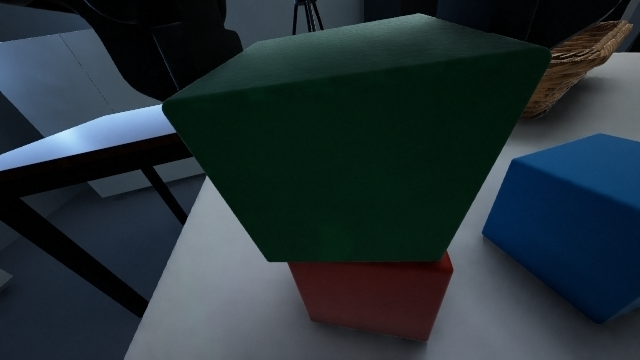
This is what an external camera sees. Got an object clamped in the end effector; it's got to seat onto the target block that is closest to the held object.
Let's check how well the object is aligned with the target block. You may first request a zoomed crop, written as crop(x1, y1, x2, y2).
crop(150, 10, 500, 360)
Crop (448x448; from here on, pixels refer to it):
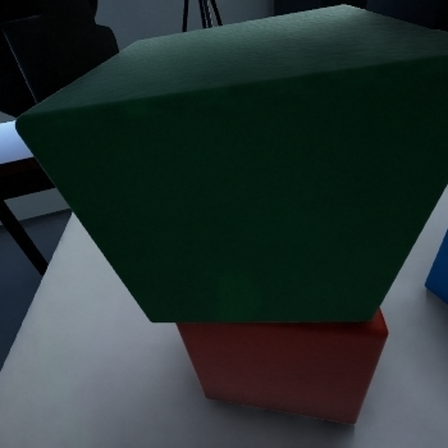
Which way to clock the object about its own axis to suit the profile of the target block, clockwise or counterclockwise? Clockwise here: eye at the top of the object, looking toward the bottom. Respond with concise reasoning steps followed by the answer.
Across its bottom, its midline runs from [169, 247] to [341, 238]
Matched to the target block, that would run from [171, 239] to [343, 246]
So it's rolled about 7° counterclockwise
So: Clockwise
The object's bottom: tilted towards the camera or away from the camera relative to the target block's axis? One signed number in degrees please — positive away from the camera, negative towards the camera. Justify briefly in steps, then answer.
If it were straight, the object would be seen about 50° from end-on
It's seen about 41° from end-on
Its top leans 50 - 41 = 9° towards the camera, so its bottom points away from the camera
So: 9
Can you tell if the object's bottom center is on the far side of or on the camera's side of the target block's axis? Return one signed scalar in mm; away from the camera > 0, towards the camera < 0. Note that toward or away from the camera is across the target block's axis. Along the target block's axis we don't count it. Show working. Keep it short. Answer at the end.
Bottom at [251, 243], target block at [272, 250]
Gap along the axis ≈ 4.6 mm
Pushed straight on, it lands at [252, 254]
Its miss has a component of 3.4 px towards the camera
Scale that way ≈ 2.22 px/mm
Offset = 3.4 / 2.22 = 1.5 mm
So: -1.5
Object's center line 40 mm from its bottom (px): [238, 103]
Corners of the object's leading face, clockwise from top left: [182, 197], [321, 186], [374, 323], [149, 325]
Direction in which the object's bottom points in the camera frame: [0.15, 0.73, 0.67]
